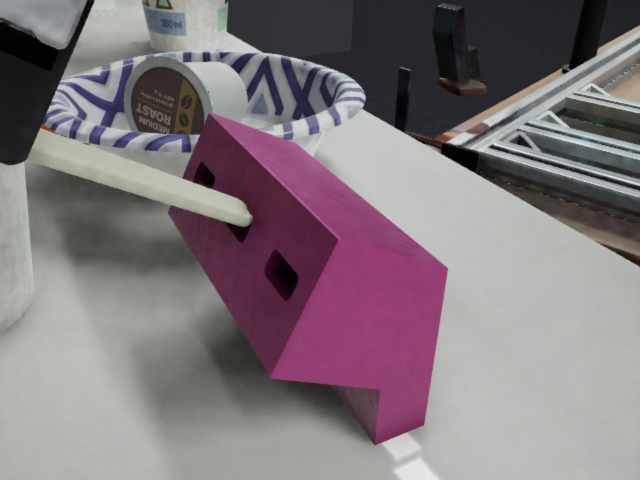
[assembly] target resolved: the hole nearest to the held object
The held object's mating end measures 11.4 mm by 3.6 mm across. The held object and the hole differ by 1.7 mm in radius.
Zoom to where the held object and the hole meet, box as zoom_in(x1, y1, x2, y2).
zoom_in(70, 70, 310, 310)
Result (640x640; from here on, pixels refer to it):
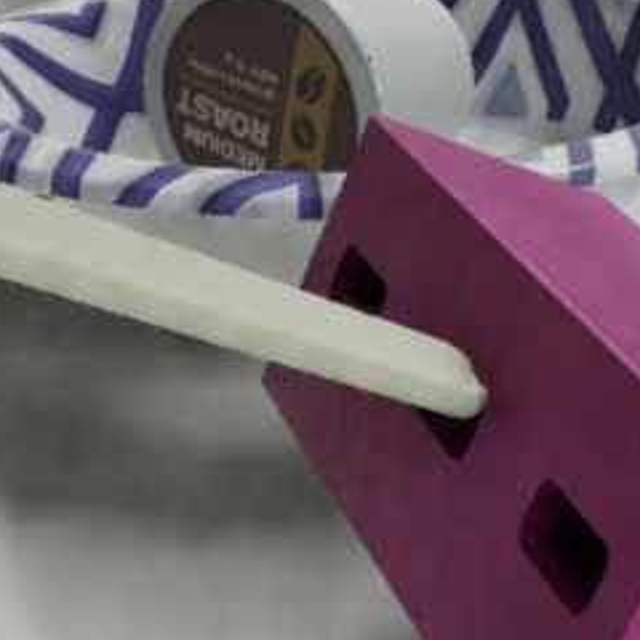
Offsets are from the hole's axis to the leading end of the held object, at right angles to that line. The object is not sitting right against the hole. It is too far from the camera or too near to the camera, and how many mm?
Too near to the camera, by 5.0 mm.
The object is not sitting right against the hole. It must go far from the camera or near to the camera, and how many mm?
Far from the camera, by 5.0 mm.
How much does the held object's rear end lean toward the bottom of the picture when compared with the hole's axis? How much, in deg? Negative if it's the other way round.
-3
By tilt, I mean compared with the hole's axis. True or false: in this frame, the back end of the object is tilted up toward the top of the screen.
True
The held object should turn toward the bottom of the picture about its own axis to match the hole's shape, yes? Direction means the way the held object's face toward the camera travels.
No
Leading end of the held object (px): (473, 386)
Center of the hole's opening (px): (446, 402)
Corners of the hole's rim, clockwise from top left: (434, 341), (488, 404), (459, 467), (408, 401)
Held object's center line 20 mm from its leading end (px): (286, 324)
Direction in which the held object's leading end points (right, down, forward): [0.79, 0.26, 0.55]
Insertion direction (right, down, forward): [0.79, 0.21, 0.58]
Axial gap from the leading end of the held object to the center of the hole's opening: 0.3 mm
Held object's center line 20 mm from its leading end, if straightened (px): (285, 336)
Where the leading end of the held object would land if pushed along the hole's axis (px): (475, 387)
